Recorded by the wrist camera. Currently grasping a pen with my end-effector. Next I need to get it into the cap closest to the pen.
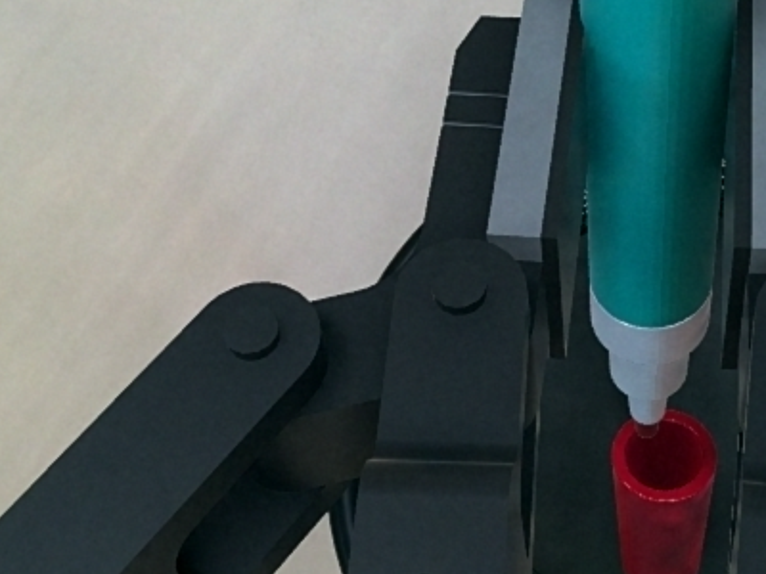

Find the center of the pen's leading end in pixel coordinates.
(646, 431)

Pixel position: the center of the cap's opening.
(664, 454)

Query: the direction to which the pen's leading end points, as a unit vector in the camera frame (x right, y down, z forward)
[0.09, 0.56, 0.83]

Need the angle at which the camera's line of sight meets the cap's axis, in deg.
27

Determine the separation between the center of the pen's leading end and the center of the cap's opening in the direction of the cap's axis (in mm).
11.1

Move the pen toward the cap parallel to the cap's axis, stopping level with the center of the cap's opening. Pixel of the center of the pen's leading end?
(646, 463)

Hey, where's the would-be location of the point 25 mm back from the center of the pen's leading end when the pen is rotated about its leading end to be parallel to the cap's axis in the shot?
(648, 347)

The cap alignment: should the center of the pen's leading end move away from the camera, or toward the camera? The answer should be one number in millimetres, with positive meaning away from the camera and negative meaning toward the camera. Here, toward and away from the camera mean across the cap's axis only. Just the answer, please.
1.8

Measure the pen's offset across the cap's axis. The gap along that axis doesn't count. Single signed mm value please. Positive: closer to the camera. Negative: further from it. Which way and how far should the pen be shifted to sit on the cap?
-1.8

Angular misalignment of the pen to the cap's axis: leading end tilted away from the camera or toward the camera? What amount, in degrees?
1° away

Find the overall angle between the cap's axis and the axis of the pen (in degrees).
1

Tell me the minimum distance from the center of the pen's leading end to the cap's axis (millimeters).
3.3
